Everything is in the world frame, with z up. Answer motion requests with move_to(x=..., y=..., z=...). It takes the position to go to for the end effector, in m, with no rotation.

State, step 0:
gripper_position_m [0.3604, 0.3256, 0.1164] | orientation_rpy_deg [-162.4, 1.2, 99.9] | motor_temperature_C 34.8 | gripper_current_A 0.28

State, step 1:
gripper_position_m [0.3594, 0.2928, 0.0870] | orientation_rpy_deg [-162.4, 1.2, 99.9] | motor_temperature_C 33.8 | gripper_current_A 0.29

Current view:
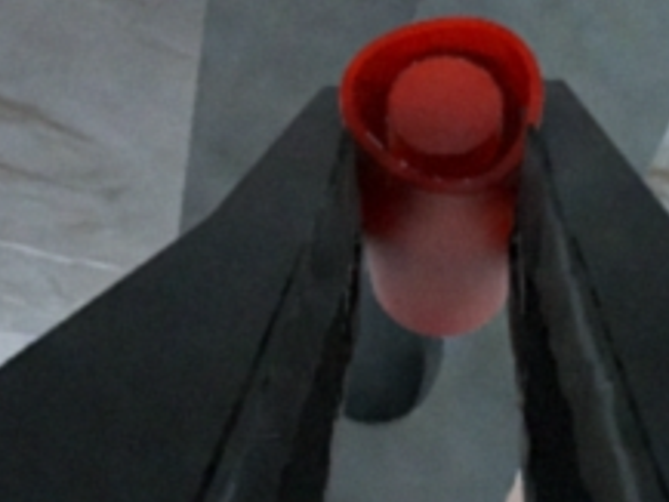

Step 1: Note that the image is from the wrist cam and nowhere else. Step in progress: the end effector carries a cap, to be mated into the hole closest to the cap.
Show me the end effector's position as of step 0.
[0.3604, 0.3256, 0.1164]
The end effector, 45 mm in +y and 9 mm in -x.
move_to(x=0.3504, y=0.3378, z=0.0870)
